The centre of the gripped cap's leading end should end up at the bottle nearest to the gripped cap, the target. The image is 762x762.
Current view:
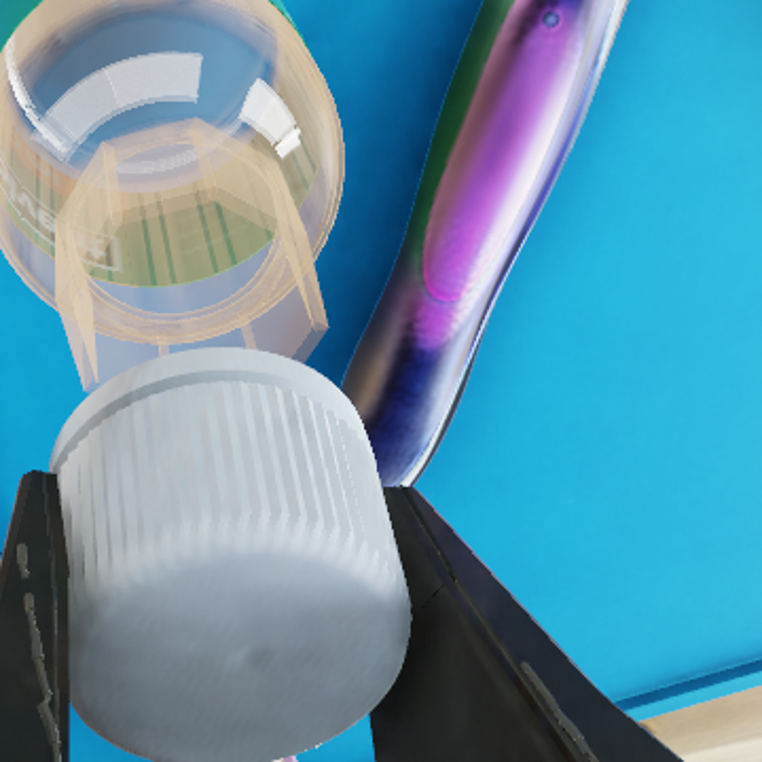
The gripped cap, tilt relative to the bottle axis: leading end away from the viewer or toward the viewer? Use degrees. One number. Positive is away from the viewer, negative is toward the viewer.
-10.9

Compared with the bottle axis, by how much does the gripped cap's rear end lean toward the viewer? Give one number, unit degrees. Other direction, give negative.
-10.9

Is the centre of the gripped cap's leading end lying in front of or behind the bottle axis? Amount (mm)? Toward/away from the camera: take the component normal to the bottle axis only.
behind, 15.5 mm

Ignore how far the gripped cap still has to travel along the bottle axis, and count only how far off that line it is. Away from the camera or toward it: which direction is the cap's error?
Away from the camera.

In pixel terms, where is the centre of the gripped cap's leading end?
(209, 473)

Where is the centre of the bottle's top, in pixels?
(194, 314)

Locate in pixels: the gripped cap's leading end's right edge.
(368, 445)

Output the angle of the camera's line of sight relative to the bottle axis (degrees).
26.5°

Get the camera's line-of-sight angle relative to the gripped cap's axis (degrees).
43.6°

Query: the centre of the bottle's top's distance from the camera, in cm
14.4 cm

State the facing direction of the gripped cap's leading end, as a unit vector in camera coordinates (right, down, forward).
[-0.11, -0.56, 0.82]

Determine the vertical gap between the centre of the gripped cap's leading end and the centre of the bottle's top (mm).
4.0 mm

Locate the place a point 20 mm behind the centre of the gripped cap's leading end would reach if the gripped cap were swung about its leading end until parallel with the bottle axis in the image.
(233, 598)

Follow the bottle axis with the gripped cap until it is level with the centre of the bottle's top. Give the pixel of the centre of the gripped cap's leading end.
(205, 452)

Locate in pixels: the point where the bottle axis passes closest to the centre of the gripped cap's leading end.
(198, 333)
